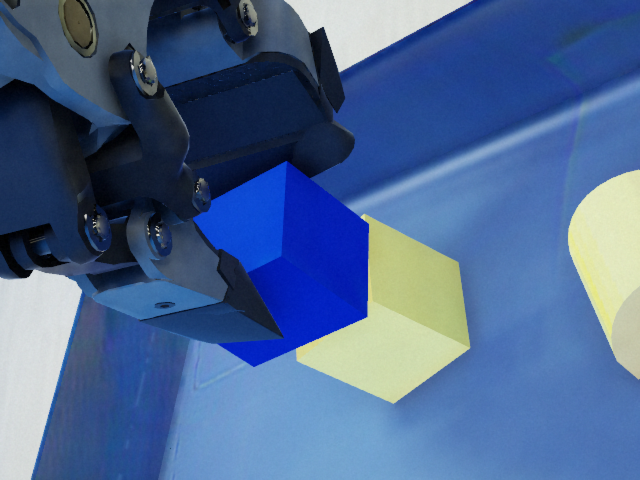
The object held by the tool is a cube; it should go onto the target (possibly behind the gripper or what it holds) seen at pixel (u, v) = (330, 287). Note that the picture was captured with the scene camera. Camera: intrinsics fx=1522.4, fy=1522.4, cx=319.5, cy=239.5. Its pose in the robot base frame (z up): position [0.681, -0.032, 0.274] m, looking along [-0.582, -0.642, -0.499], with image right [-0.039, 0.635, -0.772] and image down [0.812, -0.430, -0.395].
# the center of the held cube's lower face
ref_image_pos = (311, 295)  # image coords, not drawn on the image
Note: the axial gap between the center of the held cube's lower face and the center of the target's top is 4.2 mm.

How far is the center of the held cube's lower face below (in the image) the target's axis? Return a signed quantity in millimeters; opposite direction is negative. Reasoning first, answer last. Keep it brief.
Leading end at (311, 295), target at (330, 287)
Gap along the axis ≈ 4.2 mm
Pushed straight on, it lands at (324, 302)
Its miss has a component of 15.9 px toward the bottom of the picture
Scale that way ≈ 4.11 px/mm
Offset = 15.9 / 4.11 = 3.9 mm
So: 3.9

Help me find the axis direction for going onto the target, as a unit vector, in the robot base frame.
[0.00, 0.00, -1.00]

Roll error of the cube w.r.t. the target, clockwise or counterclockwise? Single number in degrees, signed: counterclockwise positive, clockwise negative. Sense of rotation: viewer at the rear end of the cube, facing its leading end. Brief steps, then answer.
Across its leading end, its midline runs from (257, 320) to (368, 269)
Matched to the target, that would run from (256, 327) to (368, 262)
So it's rolled about 7° clockwise
So: -7

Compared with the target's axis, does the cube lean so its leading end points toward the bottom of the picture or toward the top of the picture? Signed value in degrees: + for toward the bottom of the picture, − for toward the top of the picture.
7

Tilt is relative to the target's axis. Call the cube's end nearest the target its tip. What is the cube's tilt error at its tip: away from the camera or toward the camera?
The tip is off by 7° away from the camera.

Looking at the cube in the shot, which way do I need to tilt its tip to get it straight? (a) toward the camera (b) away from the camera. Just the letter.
a

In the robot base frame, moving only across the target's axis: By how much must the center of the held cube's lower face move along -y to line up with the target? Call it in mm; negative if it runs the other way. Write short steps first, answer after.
Move toward the bottom of the picture ≈ -3.9 mm, along [0.76, -0.65, 0.00]
Move to the far side ≈ 0.8 mm, along [-0.65, -0.76, 0.00]
y: -3.9 × -0.65 + 0.8 × -0.76 = 1.9 mm
So: -1.9

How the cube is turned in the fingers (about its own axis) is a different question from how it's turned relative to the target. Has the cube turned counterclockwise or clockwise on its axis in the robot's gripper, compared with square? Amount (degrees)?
0°

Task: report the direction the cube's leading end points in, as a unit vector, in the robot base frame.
[0.01, -0.18, -0.98]
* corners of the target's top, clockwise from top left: (291, 274), (364, 213), (372, 301), (295, 361)
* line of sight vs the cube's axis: 52°
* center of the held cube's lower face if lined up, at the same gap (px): (316, 280)
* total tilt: 10°
